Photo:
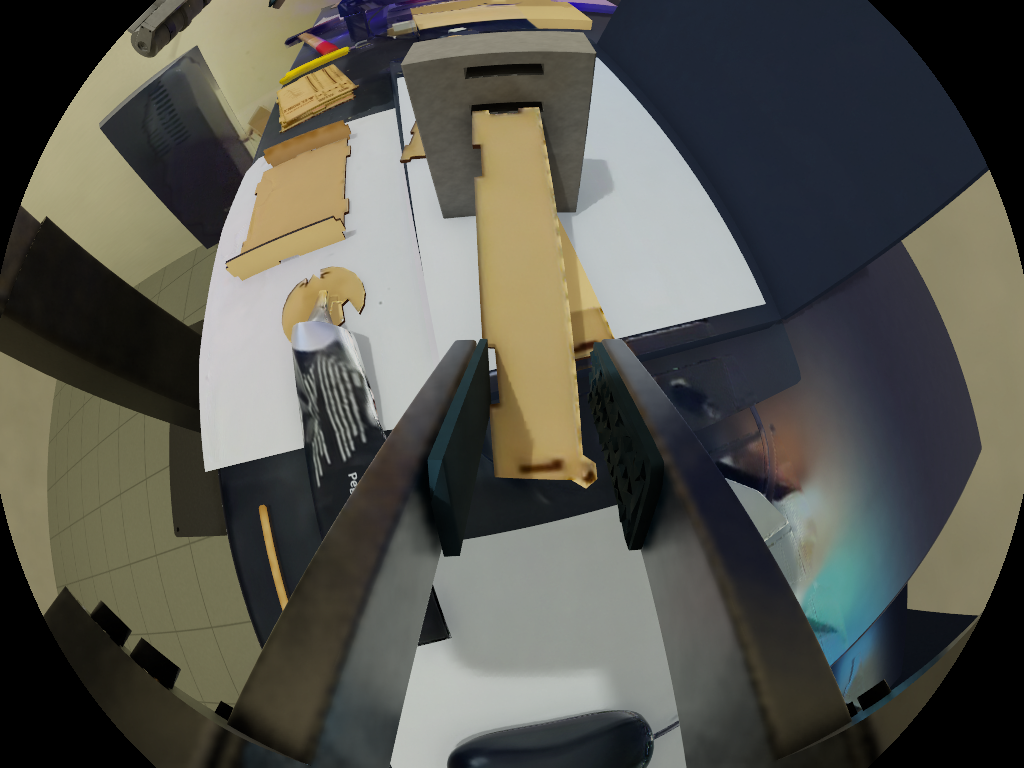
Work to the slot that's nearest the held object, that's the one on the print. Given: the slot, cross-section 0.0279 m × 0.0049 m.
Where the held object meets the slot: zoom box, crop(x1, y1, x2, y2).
crop(330, 40, 630, 340)
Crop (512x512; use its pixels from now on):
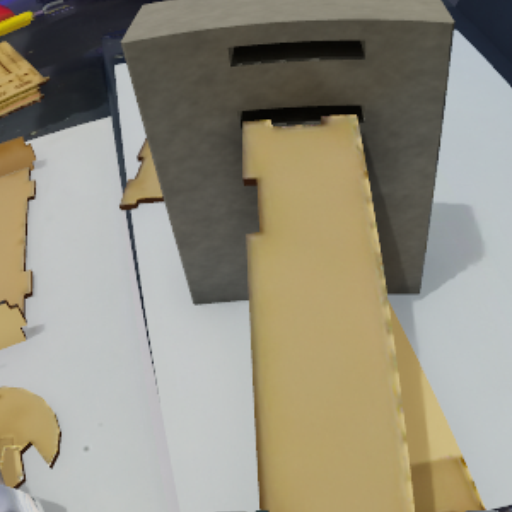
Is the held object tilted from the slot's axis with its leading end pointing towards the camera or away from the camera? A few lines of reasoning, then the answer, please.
If it were straight, the held object would be seen about 29° from end-on
It's seen about 41° from end-on
Its tail end leans 41 - 29 = 12° away from the camera, so its leading end points towards the camera
So: towards
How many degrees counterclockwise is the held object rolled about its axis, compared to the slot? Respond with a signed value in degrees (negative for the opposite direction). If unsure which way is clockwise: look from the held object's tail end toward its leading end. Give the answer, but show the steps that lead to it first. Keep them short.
Across its leading end, its midline runs from (243, 125) to (356, 117)
Matched to the slot, that would run from (243, 125) to (356, 117)
So it's rolled about 0°
So: 0
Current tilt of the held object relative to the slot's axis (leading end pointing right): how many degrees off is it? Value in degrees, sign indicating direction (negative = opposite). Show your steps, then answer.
Leading end at (300, 120)
50 mm back along its center line: (315, 297)
If it were straight, that would be at (304, 259)
The difference has a component of 10.0 px right
At about 5.74 px/mm, that's 10.0 / 5.74 = 1.7 mm
Its tail end leans asin(1.7 / 50) = 2° that way, so its leading end points left
So: -2
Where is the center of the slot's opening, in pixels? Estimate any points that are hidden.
(301, 115)
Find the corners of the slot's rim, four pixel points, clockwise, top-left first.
(237, 111), (364, 105), (364, 122), (239, 129)
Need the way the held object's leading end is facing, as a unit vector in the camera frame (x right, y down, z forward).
[-0.07, -0.99, 0.09]
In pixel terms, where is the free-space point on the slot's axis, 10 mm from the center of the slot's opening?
(302, 136)
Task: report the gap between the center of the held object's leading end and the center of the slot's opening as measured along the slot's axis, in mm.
1.5
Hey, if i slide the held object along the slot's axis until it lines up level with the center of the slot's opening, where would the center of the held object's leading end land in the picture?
(299, 117)
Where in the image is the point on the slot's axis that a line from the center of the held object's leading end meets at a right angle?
(301, 118)
